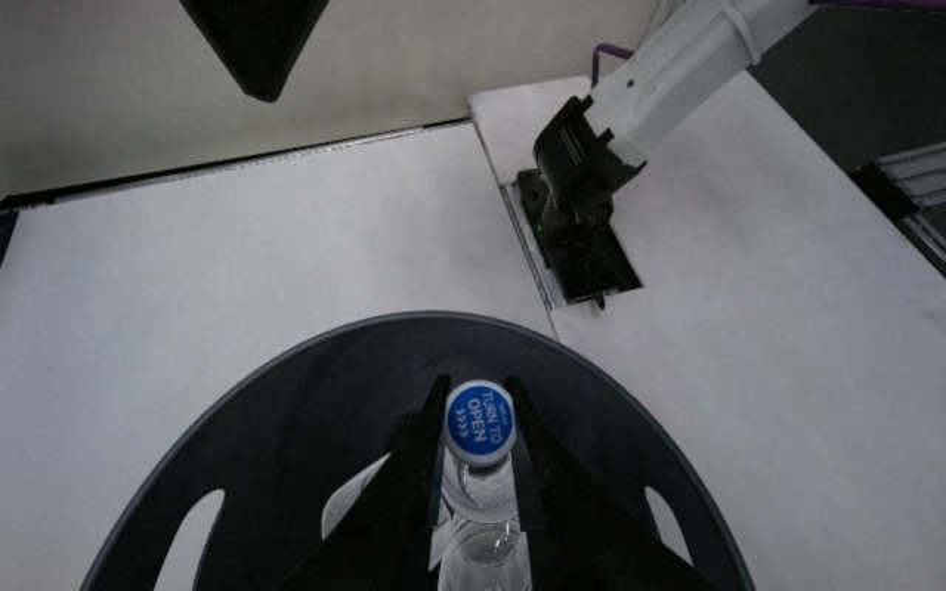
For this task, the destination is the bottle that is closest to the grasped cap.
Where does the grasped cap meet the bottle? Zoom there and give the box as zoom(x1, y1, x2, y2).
zoom(340, 300, 610, 570)
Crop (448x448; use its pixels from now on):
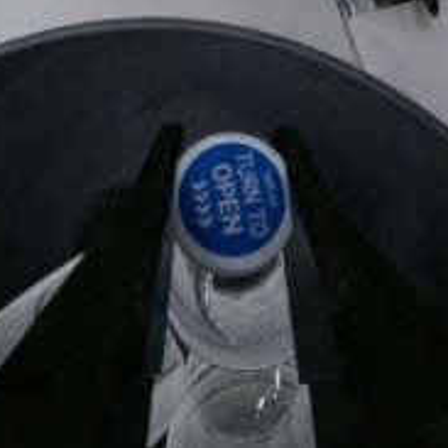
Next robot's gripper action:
Swing the grasped cap's tail end 9 degrees down in the image, pivoting on its leading end. Move the grasped cap 6 mm right and 19 mm down in the image. Then push it straight on.
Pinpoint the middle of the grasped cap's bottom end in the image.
(230, 207)
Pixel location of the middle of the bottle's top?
(253, 289)
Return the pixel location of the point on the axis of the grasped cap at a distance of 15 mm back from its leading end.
(232, 197)
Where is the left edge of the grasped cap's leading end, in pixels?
(169, 207)
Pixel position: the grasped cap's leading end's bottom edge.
(230, 277)
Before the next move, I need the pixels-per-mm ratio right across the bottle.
3.9
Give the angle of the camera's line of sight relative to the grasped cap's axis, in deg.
8 degrees
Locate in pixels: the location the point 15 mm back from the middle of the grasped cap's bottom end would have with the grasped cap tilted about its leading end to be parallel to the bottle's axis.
(231, 209)
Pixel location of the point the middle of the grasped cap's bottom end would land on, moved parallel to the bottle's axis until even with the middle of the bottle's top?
(229, 207)
